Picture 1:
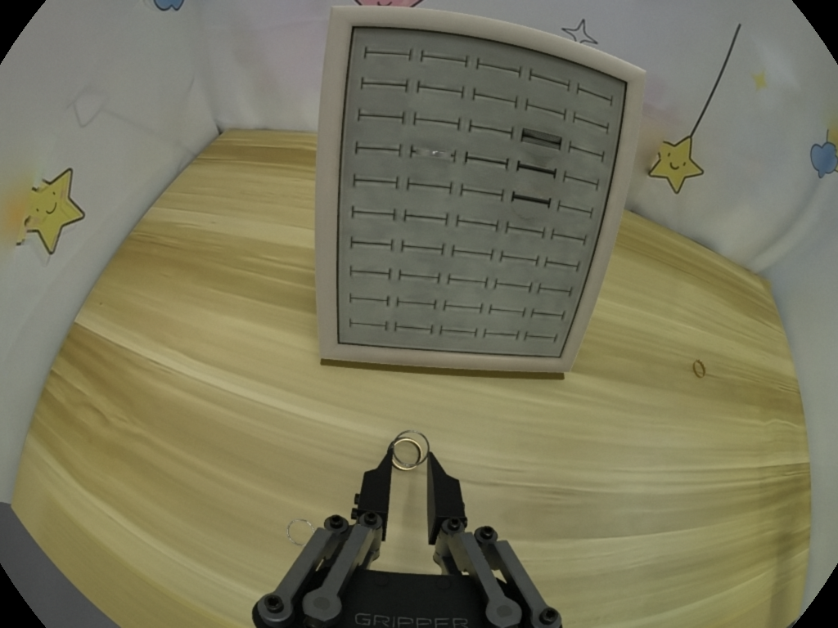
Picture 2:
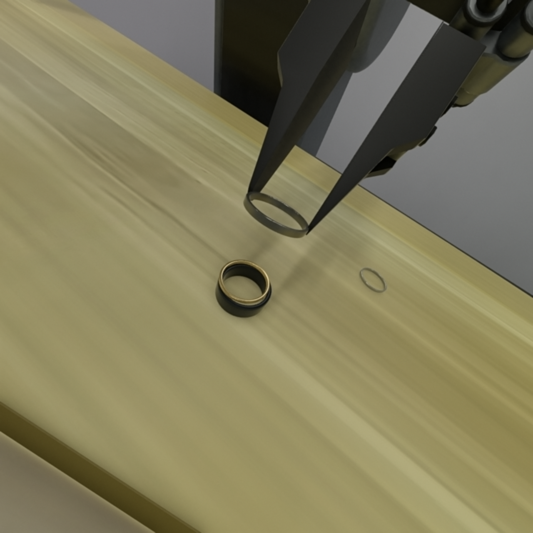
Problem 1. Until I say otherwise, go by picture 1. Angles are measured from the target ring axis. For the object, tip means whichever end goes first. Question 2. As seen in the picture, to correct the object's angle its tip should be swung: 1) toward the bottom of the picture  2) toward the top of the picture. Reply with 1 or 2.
1
